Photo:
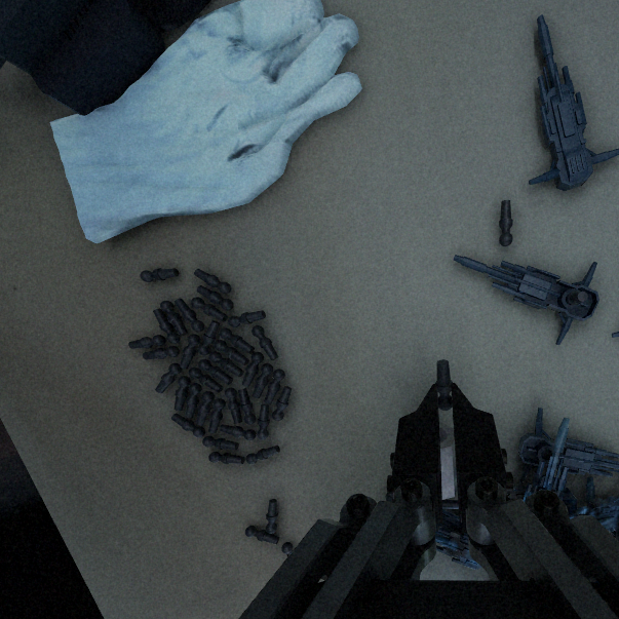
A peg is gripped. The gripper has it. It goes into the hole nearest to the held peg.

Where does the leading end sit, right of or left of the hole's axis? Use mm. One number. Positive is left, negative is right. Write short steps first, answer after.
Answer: Leading end at [445, 409], hole at [433, 435]
Gap along the axis ≈ 16.8 mm
Pushed straight in, it lands at [447, 439]
Its miss has a component of 13.7 px right
Scale that way ≈ 2.16 px/mm
Offset = 13.7 / 2.16 = 6.3 mm
So: -6.3

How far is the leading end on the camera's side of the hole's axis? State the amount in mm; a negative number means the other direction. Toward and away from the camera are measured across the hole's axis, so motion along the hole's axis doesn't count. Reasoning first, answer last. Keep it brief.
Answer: Leading end at [445, 409], hole at [433, 435]
Gap along the axis ≈ 16.8 mm
Pushed straight in, it lands at [447, 439]
Its miss has a component of 4.7 px towards the camera
Scale that way ≈ 1.39 px/mm
Offset = 4.7 / 1.39 = 3.4 mm
So: +3.4

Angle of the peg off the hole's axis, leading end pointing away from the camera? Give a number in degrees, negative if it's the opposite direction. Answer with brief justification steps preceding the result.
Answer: If it were straight, the peg would be seen about 55° from end-on
It's seen about 56° from end-on
Its tail end leans 56 - 55 = 1° away from the camera, so its leading end points towards the camera
So: -1

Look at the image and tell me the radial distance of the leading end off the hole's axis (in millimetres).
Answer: 7.2 mm
